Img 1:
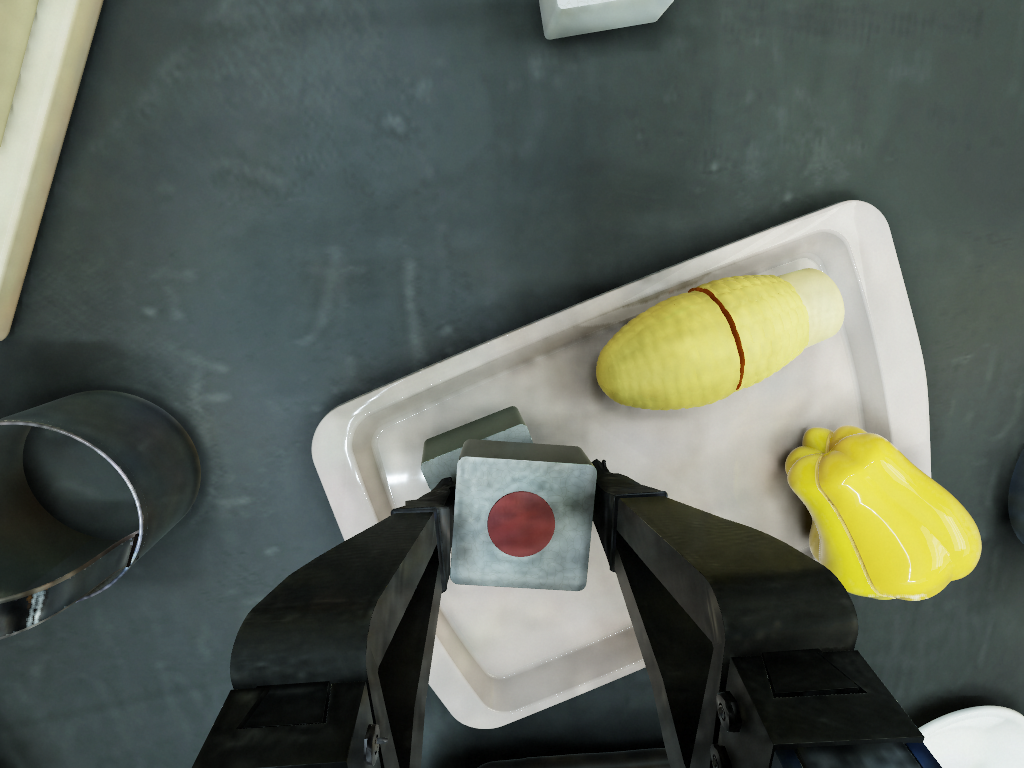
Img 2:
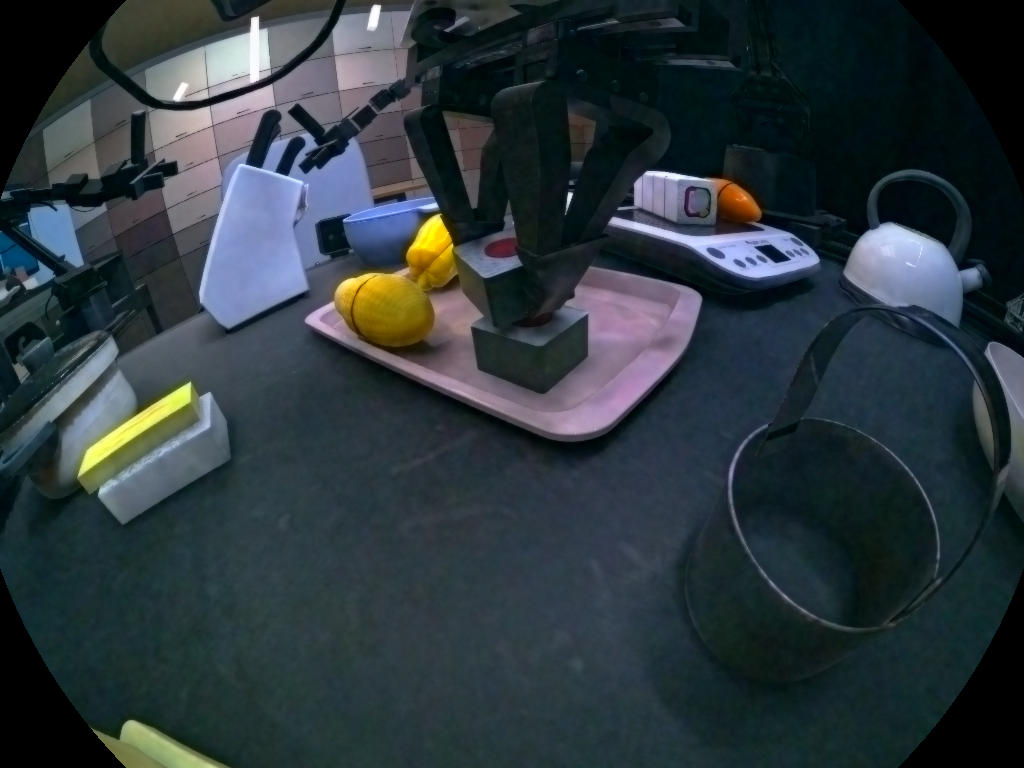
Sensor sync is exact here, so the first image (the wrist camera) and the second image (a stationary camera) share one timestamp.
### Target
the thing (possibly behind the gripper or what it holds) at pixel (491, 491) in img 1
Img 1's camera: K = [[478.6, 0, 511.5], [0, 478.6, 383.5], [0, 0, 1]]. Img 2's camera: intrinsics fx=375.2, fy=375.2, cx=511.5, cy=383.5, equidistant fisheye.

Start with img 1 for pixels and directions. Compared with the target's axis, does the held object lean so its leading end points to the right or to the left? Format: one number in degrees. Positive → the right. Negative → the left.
4

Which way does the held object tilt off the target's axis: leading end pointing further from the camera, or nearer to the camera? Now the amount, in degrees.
9 deg further

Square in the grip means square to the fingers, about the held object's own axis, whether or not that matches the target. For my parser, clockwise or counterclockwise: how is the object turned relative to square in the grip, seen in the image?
clockwise

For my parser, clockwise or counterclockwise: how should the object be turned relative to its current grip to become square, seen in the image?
counterclockwise

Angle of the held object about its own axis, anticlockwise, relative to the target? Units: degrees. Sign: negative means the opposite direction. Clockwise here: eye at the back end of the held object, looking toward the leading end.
-25

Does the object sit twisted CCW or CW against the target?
It sits twisted 25° CW.
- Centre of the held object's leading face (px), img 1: [519, 497]
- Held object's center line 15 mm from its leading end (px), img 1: [521, 515]
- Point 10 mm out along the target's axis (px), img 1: [494, 505]
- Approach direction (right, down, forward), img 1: [-0.13, -0.23, 0.96]
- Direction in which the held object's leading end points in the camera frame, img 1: [-0.03, -0.11, 0.99]
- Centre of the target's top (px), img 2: [529, 316]
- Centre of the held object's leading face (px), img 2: [516, 294]
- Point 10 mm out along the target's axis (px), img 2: [528, 293]
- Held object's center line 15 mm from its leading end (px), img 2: [510, 262]
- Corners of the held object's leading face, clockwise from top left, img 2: [461, 292], [531, 266], [577, 298], [496, 330]
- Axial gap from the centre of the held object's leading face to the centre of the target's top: 8 mm
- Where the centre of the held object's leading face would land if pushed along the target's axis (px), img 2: [517, 310]
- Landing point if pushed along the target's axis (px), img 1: [516, 487]
